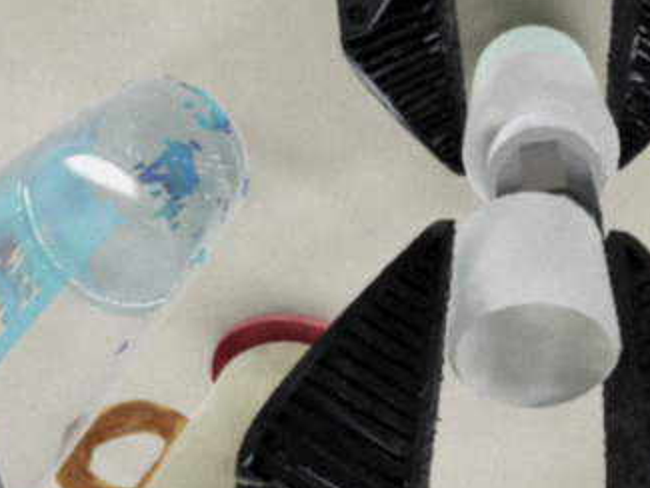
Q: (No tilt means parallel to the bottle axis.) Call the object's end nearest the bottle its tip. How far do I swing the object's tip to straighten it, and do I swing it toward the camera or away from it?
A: 6°, away from the camera

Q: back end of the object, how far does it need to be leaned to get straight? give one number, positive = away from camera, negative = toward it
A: -6°

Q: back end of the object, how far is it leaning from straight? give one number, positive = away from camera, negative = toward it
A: +6°

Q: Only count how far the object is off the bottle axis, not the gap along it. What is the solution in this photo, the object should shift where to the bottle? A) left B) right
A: B

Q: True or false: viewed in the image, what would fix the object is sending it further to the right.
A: True
